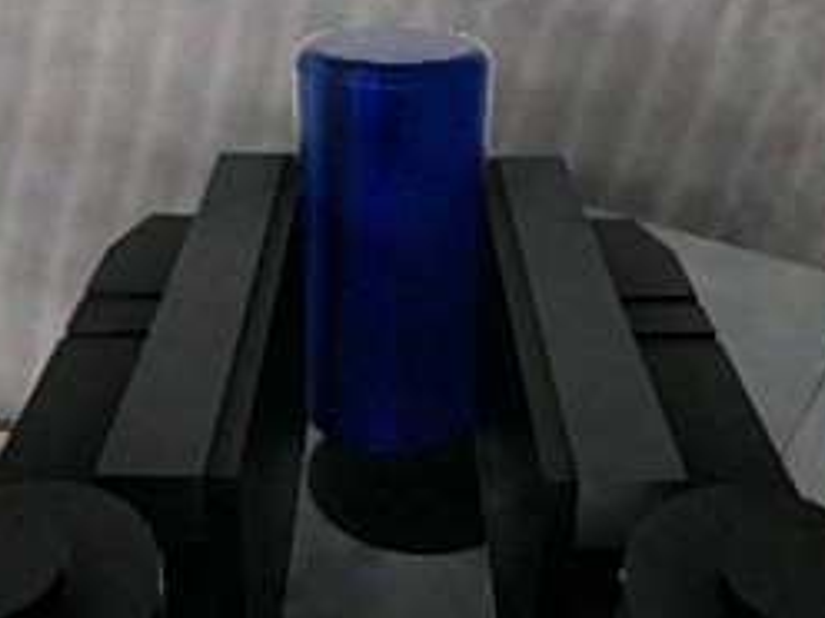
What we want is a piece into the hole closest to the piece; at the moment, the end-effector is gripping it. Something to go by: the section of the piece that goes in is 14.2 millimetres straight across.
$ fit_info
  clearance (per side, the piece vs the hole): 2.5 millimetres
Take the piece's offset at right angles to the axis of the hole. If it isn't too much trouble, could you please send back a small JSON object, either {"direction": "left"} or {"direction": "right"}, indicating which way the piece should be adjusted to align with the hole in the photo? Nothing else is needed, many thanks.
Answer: {"direction": "right"}
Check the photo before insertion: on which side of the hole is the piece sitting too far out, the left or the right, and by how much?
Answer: The left, 2.9 mm
